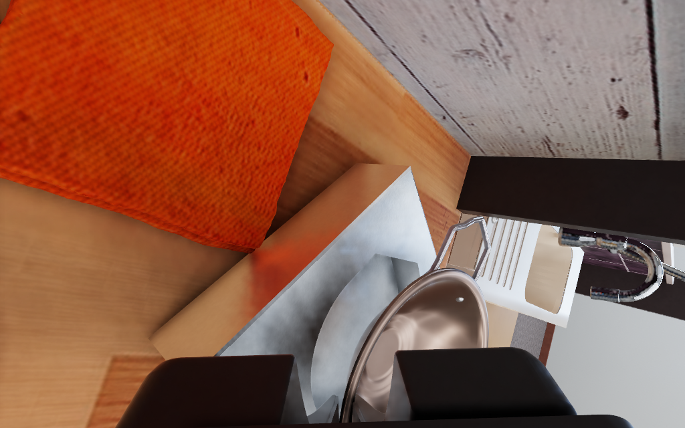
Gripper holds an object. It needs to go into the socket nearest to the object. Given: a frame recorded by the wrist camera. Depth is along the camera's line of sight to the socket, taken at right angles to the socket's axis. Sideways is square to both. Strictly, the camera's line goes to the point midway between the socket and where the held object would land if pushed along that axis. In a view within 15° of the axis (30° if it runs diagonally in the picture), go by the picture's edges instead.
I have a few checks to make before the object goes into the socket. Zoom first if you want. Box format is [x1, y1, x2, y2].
[220, 158, 490, 428]
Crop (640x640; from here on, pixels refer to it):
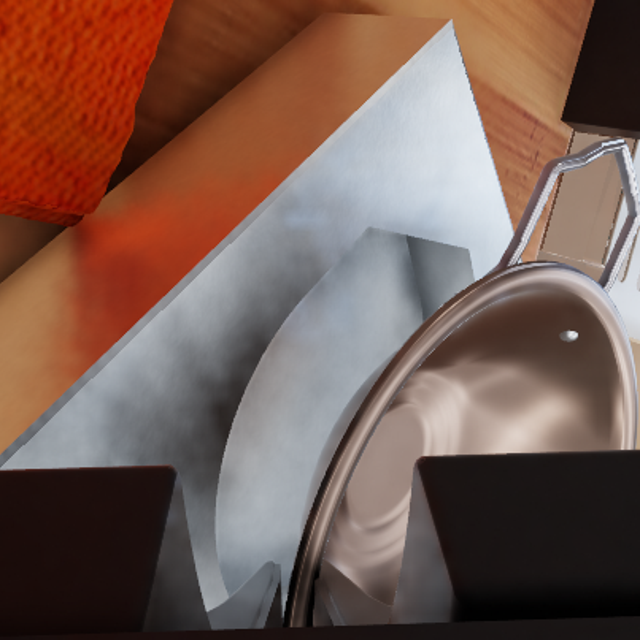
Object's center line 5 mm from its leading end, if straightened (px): (401, 474)
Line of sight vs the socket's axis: 56 degrees
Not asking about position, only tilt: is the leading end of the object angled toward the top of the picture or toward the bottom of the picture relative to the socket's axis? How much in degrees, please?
1 degree up
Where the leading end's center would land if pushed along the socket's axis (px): (371, 458)
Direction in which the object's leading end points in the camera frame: [-0.64, -0.12, 0.75]
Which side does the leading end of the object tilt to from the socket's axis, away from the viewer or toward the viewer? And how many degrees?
4 degrees away
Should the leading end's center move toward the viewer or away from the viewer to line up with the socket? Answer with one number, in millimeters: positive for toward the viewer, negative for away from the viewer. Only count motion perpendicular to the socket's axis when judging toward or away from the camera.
4
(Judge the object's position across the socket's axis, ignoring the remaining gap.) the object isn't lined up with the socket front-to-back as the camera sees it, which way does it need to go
forward, toward the camera
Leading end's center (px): (383, 465)
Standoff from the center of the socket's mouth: 3 mm
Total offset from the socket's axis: 6 mm
